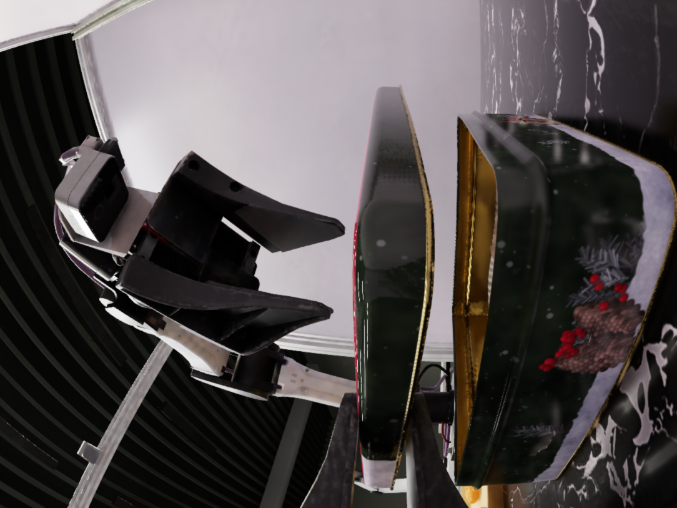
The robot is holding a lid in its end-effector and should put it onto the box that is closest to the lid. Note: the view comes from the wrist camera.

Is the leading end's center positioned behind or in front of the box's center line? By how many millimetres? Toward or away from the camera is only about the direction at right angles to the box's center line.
Hard to tell from this view: somewhere between 27 mm in front and 1 mm behind. A closer look or another angle would help.
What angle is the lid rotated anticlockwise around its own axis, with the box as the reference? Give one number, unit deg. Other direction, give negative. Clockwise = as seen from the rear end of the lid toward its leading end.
-9
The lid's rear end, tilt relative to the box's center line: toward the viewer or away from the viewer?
toward
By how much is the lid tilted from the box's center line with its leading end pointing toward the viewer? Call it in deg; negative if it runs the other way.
-9
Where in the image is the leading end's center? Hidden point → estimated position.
[401, 282]
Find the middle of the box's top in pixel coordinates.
[463, 282]
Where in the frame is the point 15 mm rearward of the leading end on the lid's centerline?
[372, 281]
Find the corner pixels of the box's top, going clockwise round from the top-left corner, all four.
[457, 110], [503, 172], [453, 493], [452, 310]
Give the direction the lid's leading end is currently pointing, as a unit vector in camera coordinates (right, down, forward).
[1.00, 0.03, 0.01]
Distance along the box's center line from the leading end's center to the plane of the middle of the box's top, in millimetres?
33 mm
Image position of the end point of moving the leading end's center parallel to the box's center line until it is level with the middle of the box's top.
[465, 283]
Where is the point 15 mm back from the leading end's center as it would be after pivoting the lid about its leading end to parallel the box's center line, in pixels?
[372, 281]
